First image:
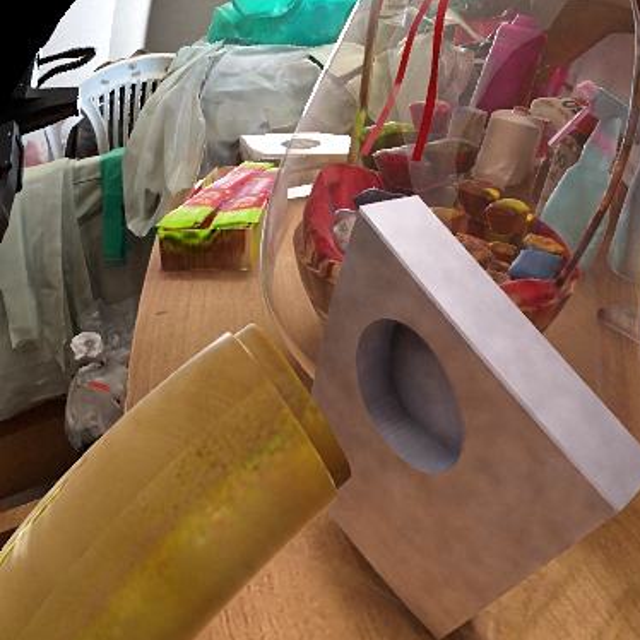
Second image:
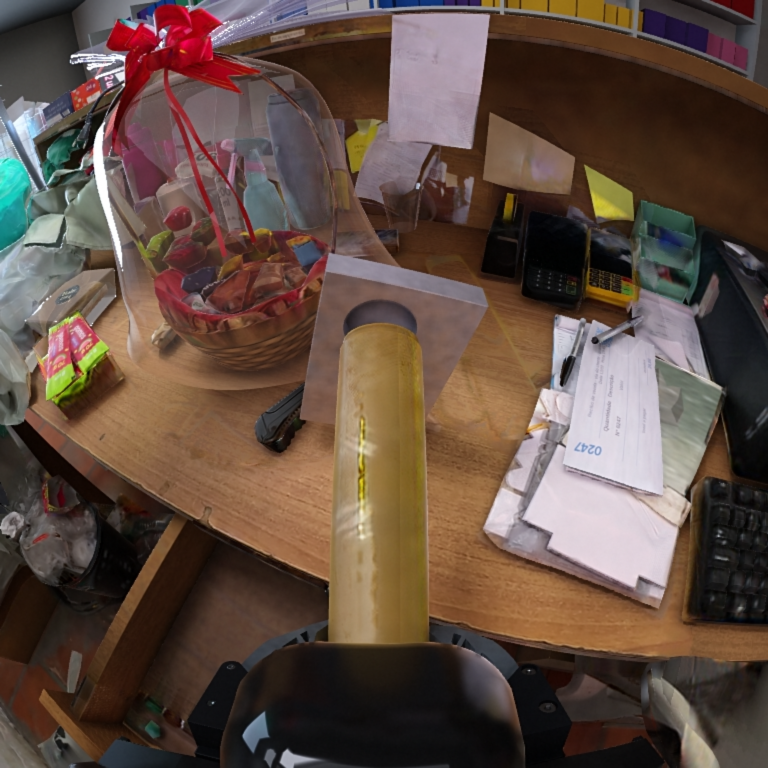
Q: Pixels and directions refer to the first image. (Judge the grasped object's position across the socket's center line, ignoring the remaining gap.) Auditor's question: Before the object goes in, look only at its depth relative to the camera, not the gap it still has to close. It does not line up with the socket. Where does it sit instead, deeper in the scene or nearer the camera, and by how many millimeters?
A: Nearer the camera, 15.0 mm

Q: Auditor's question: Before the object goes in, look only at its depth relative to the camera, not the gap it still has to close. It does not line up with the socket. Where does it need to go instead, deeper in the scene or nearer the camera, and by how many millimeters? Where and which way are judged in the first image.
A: Deeper in the scene, 15.0 mm

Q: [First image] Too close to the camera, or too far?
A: Too close.

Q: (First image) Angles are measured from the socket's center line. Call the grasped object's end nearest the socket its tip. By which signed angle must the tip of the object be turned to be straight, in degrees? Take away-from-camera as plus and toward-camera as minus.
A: +12°

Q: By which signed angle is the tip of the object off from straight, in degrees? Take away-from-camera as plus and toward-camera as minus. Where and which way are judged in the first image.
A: -12°

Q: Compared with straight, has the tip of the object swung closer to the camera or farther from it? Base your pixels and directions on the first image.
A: closer

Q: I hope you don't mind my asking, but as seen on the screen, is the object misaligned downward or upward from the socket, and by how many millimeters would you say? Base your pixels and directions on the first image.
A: Upward, 11.7 mm

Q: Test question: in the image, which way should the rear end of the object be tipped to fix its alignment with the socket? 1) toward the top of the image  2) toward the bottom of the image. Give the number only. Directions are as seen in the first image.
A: 1

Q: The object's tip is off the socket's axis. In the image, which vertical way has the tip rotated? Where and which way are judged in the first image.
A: Up
